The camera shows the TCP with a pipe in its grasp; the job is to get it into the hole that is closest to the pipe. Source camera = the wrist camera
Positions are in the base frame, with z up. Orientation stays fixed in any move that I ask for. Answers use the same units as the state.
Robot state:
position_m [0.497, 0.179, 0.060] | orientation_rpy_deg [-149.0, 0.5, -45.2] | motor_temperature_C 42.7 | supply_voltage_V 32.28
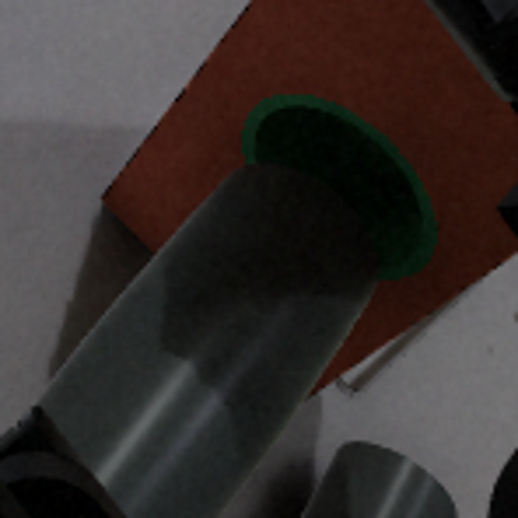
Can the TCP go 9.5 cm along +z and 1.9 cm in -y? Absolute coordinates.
[0.497, 0.160, 0.155]
